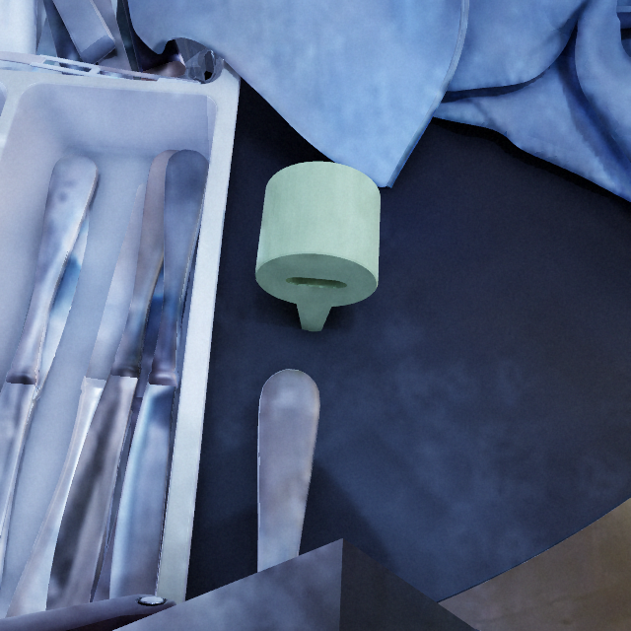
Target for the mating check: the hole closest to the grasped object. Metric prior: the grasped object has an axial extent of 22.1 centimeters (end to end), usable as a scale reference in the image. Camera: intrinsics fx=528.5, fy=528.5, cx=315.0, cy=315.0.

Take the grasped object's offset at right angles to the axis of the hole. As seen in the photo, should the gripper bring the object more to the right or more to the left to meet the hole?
It should bring it more to the right.

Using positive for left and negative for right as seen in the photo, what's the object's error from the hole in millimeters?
+6.0 mm

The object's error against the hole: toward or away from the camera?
Away

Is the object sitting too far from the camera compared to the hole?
Yes

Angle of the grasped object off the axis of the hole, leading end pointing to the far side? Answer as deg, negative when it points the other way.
6.3

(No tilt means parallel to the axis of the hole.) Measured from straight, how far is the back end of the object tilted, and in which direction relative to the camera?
6.3°, toward the camera

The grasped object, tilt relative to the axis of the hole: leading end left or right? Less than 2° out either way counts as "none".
none
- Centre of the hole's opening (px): x=316, y=282
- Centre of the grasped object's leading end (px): x=292, y=369
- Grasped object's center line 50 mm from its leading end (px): x=280, y=516
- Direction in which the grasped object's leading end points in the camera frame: [0.05, -0.88, 0.47]
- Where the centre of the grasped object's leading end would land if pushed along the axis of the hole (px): x=299, y=287
